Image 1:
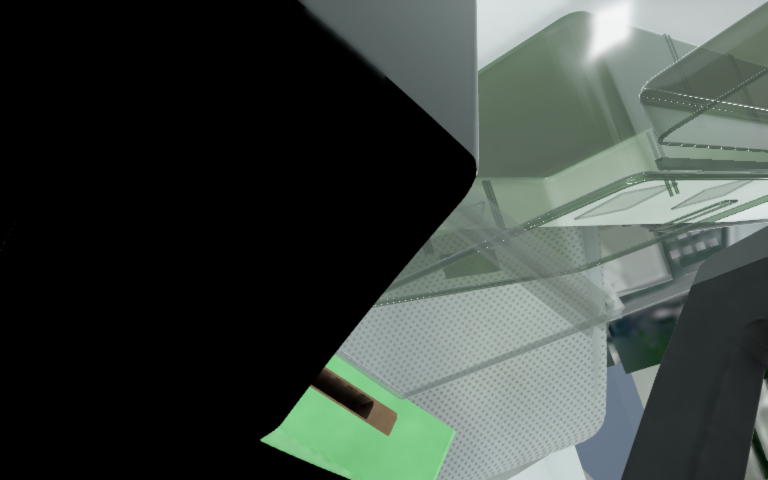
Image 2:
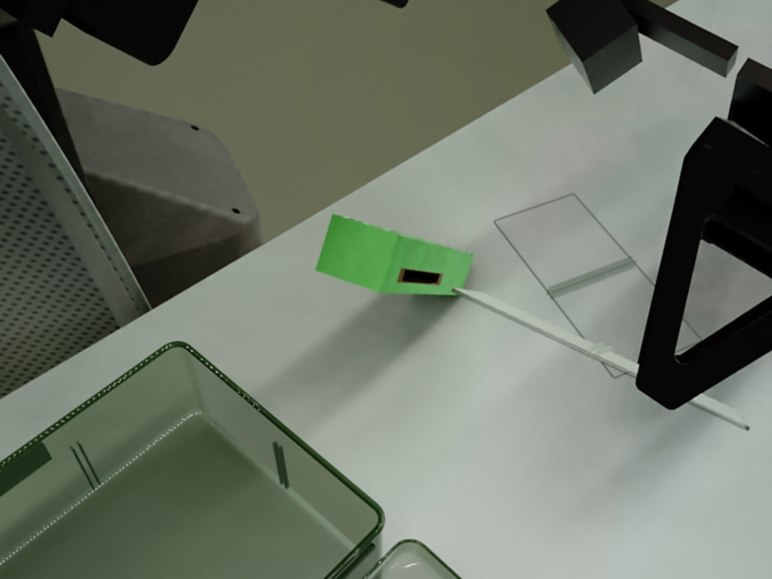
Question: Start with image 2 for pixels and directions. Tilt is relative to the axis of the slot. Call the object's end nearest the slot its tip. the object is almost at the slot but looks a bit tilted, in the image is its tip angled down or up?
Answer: its tip is angled up.

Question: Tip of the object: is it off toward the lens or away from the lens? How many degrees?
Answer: Away from the lens, 3°
